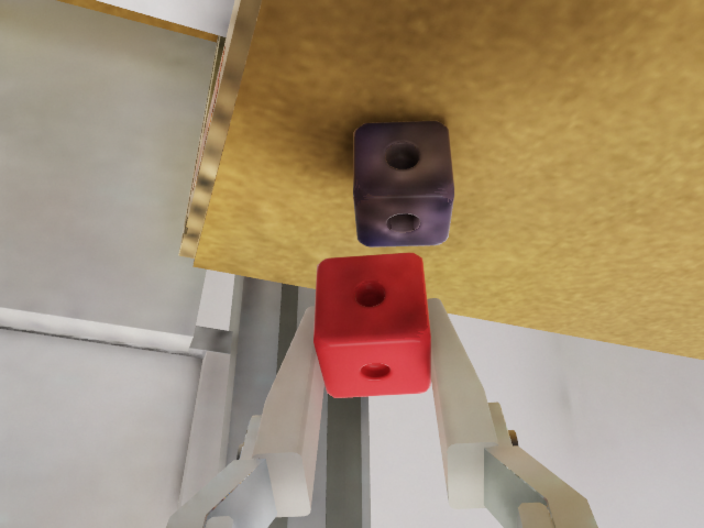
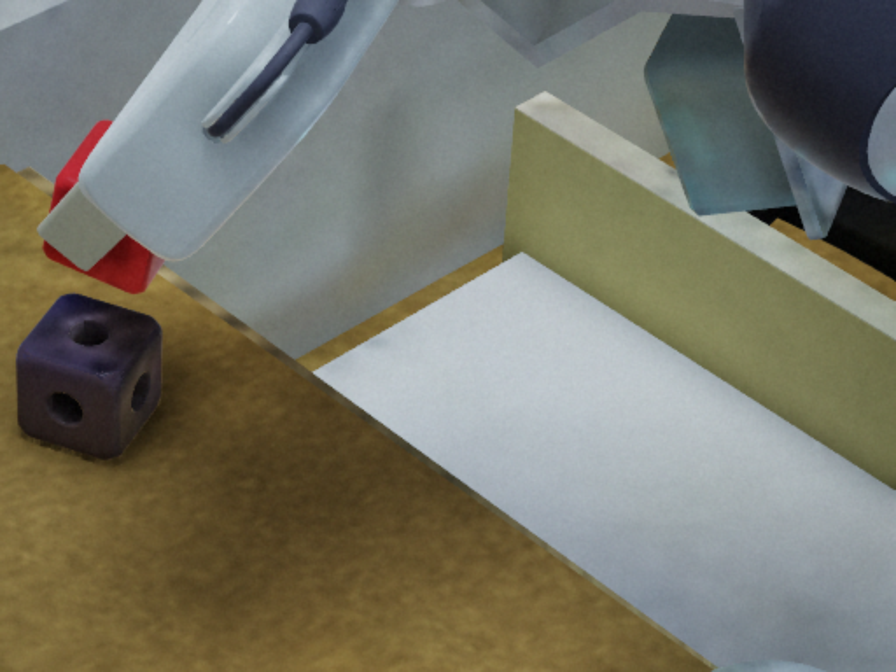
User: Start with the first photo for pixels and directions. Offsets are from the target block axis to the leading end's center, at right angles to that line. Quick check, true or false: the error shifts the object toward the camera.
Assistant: True
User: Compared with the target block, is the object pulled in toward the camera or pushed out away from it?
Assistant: Pulled in
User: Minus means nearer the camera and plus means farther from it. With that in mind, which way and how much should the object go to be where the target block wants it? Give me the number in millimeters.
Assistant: +2.0 mm
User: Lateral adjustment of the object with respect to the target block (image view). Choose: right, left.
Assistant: Right
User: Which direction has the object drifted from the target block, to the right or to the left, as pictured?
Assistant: It has drifted to the left.
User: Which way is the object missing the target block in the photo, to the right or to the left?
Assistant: It's missing it to the left.
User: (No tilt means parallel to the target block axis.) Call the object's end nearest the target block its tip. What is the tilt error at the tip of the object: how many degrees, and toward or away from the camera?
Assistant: 10° away from the camera
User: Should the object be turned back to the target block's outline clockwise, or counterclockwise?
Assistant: clockwise
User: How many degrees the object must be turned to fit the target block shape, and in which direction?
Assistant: 2° clockwise
